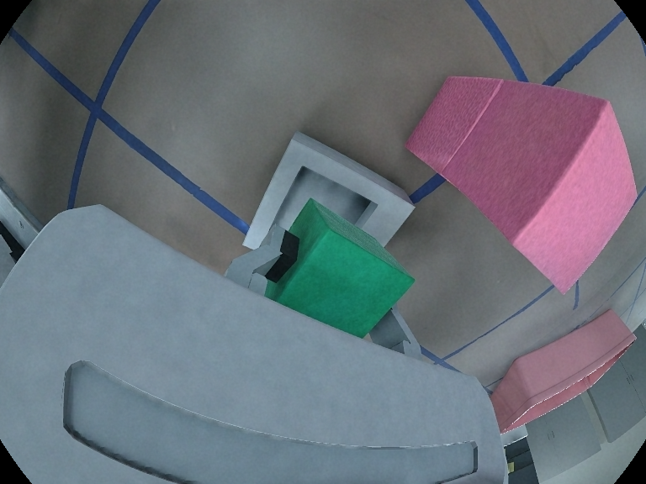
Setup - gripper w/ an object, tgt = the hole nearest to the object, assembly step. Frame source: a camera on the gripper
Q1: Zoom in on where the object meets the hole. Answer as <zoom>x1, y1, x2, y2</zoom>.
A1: <zoom>170, 120, 450, 400</zoom>
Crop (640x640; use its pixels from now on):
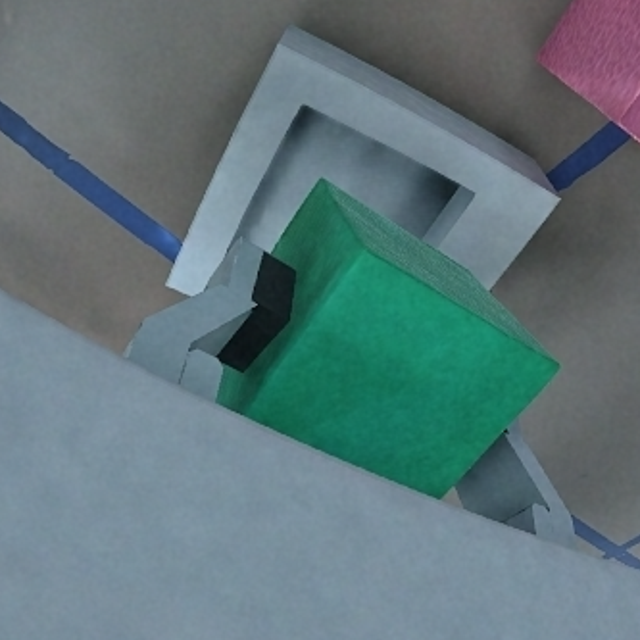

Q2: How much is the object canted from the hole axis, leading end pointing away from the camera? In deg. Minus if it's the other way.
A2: 12

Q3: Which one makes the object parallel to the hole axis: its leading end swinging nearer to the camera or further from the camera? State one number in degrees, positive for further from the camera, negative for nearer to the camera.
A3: -12

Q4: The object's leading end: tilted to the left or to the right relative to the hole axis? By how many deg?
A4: 8° left

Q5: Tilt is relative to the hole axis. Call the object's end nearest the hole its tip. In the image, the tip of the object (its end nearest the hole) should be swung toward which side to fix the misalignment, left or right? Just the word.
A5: right

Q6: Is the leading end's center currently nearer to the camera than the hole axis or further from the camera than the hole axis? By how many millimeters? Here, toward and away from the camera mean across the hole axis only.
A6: 10 mm further

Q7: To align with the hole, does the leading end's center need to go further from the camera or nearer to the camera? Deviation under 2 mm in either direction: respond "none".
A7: Nearer

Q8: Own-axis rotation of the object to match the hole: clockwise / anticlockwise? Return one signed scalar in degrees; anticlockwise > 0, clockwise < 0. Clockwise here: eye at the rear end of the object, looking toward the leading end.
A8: 7

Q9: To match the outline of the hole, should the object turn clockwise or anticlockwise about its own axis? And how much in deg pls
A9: 7° anticlockwise
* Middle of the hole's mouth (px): [341, 232]
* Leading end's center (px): [342, 308]
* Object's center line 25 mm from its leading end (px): [357, 357]
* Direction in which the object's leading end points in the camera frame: [-0.15, -0.37, 0.92]
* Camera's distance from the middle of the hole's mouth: 16.3 cm
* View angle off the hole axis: 30°
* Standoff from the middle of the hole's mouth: 21 mm
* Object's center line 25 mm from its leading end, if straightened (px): [341, 376]
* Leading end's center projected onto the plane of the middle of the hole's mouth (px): [342, 263]
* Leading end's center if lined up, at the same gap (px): [340, 275]
